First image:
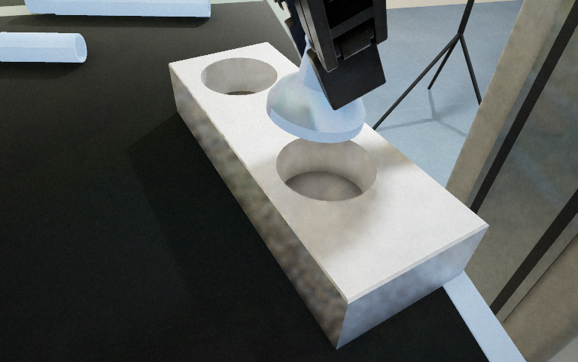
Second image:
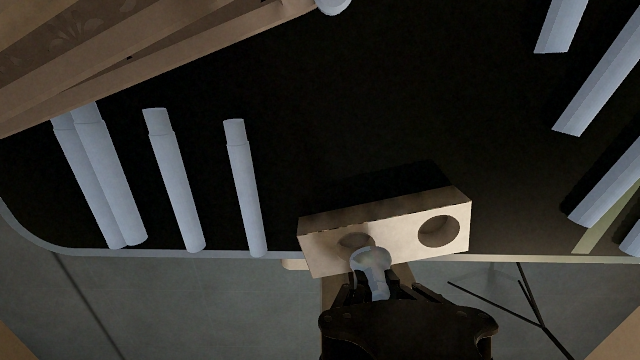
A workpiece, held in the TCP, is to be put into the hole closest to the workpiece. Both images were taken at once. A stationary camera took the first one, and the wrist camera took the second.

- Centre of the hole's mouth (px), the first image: [326, 164]
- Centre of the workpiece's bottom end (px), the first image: [314, 113]
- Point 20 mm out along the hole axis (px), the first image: [332, 119]
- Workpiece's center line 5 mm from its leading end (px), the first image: [317, 101]
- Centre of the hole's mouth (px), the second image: [355, 247]
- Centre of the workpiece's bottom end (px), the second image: [369, 259]
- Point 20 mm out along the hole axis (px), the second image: [359, 264]
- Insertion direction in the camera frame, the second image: [-0.01, -0.44, 0.90]
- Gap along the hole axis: 0.0166 m
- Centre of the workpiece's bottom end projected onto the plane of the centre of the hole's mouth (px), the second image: [366, 245]
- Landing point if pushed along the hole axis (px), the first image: [311, 150]
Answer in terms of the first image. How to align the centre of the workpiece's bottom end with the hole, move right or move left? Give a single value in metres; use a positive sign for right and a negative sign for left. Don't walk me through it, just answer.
+0.0062
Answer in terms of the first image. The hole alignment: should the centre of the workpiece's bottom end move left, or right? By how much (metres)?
0.0062 m right
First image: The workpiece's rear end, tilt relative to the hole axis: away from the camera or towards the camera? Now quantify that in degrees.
3.7° away
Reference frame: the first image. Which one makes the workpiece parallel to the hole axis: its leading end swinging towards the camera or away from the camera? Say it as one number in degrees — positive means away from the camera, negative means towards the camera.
+3.7
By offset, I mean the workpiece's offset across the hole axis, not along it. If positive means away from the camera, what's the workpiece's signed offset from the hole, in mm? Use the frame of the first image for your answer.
+7.7 mm
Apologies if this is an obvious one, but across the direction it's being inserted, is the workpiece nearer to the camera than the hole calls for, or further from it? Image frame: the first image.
further
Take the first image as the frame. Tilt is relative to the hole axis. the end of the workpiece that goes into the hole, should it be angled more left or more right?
right
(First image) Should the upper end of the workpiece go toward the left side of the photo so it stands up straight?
Yes
